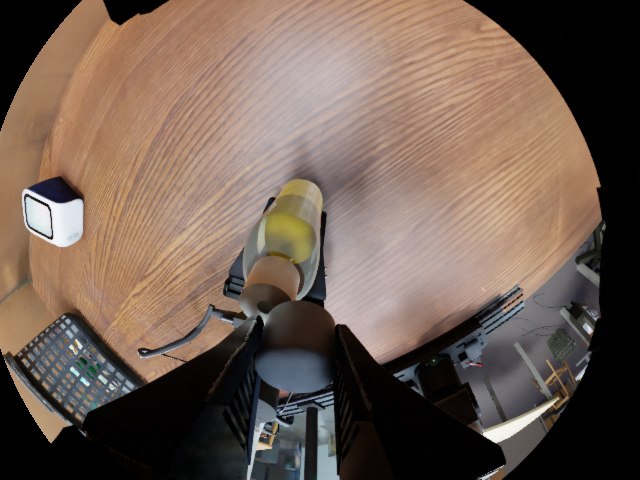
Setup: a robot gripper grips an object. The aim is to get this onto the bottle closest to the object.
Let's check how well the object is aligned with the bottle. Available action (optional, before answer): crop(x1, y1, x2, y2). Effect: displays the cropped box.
crop(210, 170, 440, 400)
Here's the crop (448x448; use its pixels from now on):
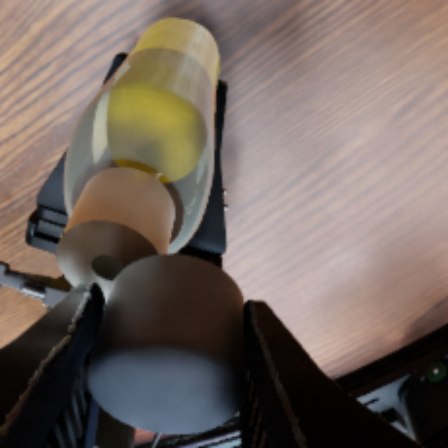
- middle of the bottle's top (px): (107, 267)
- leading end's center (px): (176, 308)
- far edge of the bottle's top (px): (102, 304)
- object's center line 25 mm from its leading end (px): (166, 391)
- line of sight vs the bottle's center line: 43.3°
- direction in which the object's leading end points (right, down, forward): [0.01, -0.35, 0.94]
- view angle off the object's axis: 42.5°
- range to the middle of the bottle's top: 10.9 cm
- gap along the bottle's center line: 4.4 mm
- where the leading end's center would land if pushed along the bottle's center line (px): (177, 295)
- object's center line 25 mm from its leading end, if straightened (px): (165, 396)
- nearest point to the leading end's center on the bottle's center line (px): (103, 280)
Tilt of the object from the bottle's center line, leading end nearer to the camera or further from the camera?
further
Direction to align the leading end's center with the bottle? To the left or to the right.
left
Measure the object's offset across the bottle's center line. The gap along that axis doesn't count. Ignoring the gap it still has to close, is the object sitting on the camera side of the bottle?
No
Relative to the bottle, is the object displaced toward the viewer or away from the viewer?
Away from the viewer
